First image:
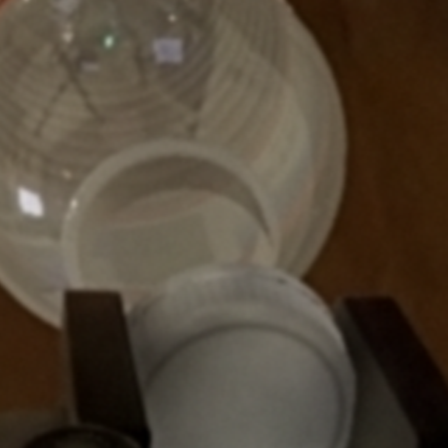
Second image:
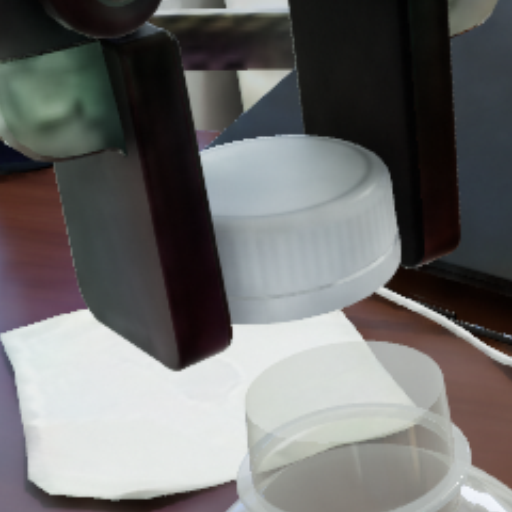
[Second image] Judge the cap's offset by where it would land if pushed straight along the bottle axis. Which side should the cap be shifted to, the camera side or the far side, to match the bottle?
The camera side, 1.7 mm.

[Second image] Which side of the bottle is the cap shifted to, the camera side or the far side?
The far side, 1.7 mm.

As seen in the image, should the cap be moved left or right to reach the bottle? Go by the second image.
Right
